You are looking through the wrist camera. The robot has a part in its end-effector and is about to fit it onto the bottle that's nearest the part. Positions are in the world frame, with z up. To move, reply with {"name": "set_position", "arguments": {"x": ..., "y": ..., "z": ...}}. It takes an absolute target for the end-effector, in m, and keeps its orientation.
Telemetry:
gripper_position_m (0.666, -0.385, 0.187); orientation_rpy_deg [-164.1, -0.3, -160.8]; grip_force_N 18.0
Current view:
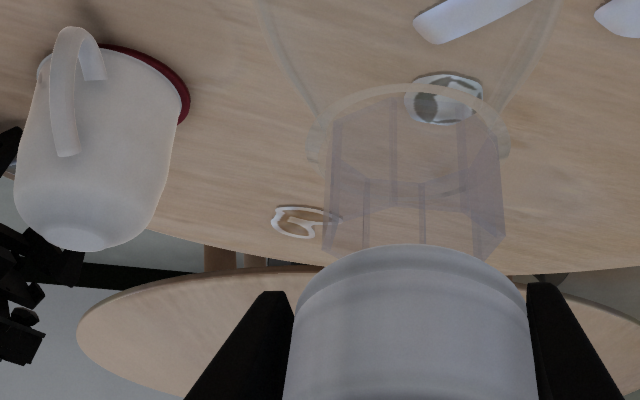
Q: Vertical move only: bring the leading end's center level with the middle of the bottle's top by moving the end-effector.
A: {"name": "set_position", "arguments": {"x": 0.666, "y": -0.385, "z": 0.178}}
